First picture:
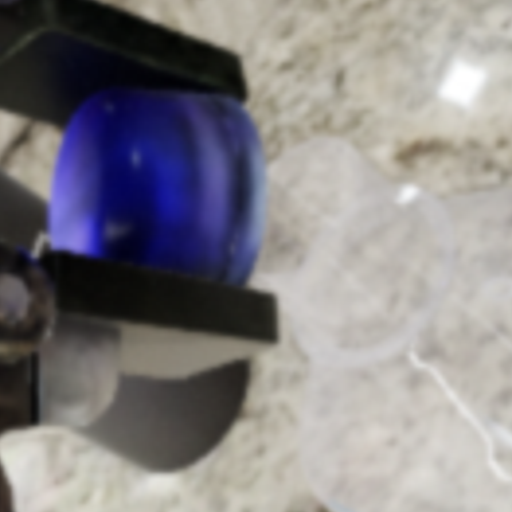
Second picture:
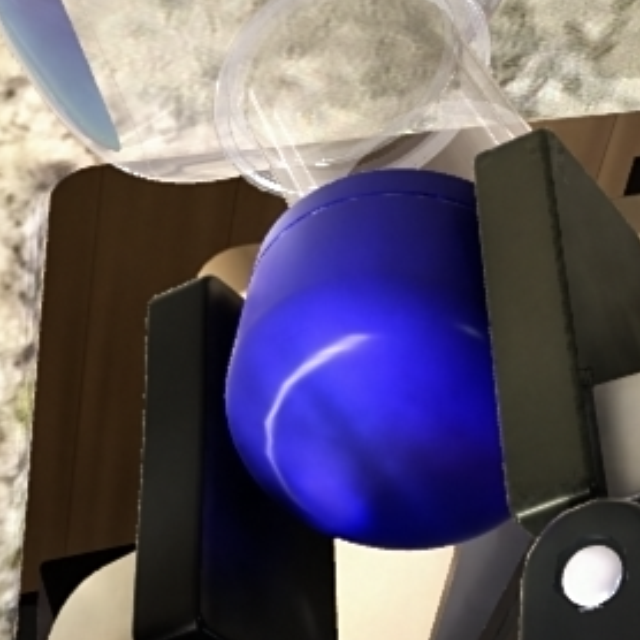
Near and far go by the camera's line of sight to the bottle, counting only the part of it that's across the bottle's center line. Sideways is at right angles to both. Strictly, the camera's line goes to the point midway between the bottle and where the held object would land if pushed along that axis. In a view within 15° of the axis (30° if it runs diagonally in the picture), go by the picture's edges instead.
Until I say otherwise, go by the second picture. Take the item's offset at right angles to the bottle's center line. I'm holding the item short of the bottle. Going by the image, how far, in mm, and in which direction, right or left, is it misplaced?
6.4 mm, left
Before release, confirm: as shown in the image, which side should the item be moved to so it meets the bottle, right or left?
Right
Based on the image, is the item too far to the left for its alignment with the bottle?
Yes
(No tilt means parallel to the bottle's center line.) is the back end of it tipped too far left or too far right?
left
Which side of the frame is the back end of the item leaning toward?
Left
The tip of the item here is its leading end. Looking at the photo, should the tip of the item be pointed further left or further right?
It should be pointed further left.
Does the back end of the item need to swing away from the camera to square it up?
Yes
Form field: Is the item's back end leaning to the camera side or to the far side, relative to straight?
The back end leans 19° to the camera side.
